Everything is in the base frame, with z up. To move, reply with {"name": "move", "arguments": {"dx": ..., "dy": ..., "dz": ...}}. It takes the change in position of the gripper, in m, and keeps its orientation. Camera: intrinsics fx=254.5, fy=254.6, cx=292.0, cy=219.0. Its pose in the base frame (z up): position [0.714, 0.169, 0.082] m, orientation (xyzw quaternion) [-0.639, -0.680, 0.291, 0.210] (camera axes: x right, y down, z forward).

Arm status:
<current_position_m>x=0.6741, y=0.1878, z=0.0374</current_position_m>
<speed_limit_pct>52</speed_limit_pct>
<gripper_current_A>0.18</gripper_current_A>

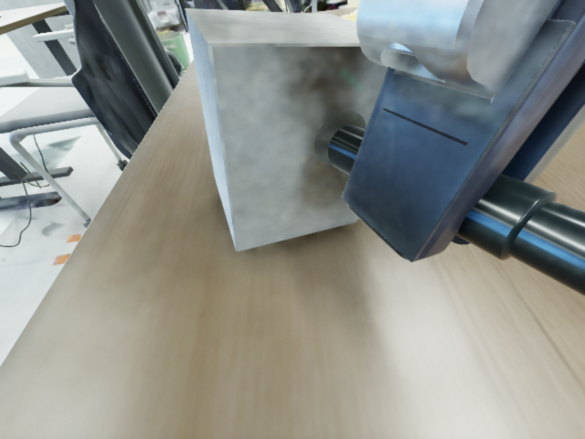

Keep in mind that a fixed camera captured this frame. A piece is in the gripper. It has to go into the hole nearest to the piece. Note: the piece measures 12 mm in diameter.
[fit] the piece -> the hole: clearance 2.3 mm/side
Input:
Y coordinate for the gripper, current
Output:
0.1878 m
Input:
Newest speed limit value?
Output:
52%
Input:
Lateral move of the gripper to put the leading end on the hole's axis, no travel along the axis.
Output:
{"name": "move", "arguments": {"dx": -0.0002, "dy": 0.0004, "dz": 0.0003}}
